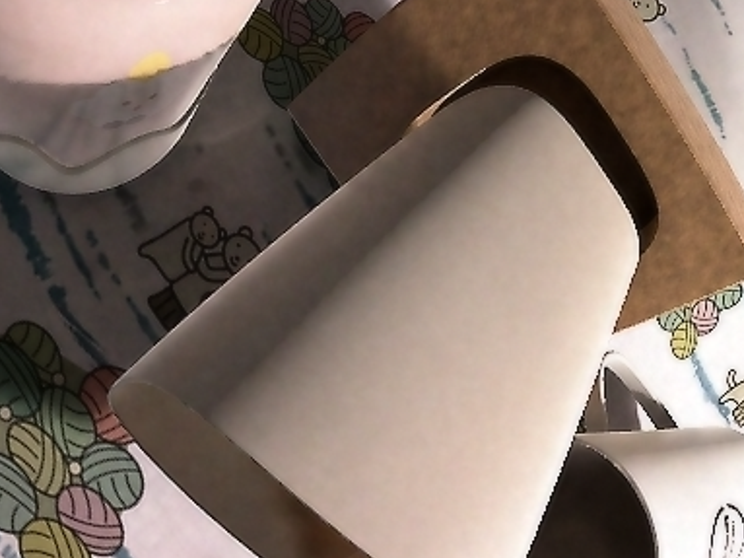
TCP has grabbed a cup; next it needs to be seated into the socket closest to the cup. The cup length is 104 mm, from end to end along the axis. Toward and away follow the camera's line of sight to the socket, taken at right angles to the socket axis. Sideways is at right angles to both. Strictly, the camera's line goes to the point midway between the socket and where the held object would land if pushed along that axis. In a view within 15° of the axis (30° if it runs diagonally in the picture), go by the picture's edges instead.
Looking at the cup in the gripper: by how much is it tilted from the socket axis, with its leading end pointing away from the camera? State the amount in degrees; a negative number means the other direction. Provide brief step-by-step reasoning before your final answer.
Leading end at (507, 210)
50 mm back along its center line: (415, 331)
If it were straight, that would be at (429, 317)
The difference has a component of 20.7 px further from the camera
At about 3.16 px/mm, that's 20.7 / 3.16 = 6.6 mm
Its rear end leans asin(6.6 / 50) = 8° that way, so its leading end points nearer to the camera
=> -8
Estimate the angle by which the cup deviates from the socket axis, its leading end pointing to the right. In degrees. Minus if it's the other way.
1
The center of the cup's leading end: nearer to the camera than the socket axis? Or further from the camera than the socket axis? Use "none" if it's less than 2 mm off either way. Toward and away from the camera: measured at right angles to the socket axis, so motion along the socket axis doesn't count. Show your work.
Leading end at (507, 210), socket at (520, 192)
Gap along the axis ≈ 5.1 mm
Pushed straight in, it lands at (513, 202)
Its miss has a component of 11.7 px further from the camera
Scale that way ≈ 3.01 px/mm
Offset = 11.7 / 3.01 = 3.9 mm
=> further
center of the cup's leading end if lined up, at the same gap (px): (514, 200)
